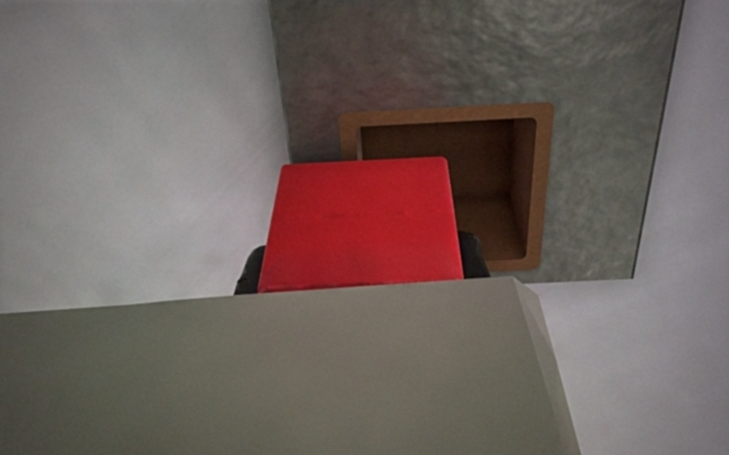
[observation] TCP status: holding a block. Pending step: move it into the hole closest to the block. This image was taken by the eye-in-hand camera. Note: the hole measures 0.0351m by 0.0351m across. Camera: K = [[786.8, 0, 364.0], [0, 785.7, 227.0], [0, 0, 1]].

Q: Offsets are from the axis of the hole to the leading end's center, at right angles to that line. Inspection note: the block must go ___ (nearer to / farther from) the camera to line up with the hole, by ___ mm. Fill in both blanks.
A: Nearer to, 0.6 mm

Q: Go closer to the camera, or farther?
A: Closer.

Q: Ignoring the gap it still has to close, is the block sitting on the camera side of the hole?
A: No

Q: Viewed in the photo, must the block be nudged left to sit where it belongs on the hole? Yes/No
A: No

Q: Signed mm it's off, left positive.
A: 16.2 mm

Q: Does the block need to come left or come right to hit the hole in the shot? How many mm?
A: Right, 16.2 mm

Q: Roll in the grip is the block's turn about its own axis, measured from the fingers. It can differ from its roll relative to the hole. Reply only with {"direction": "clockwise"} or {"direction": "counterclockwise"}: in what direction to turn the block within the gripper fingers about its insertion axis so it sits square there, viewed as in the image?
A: {"direction": "counterclockwise"}
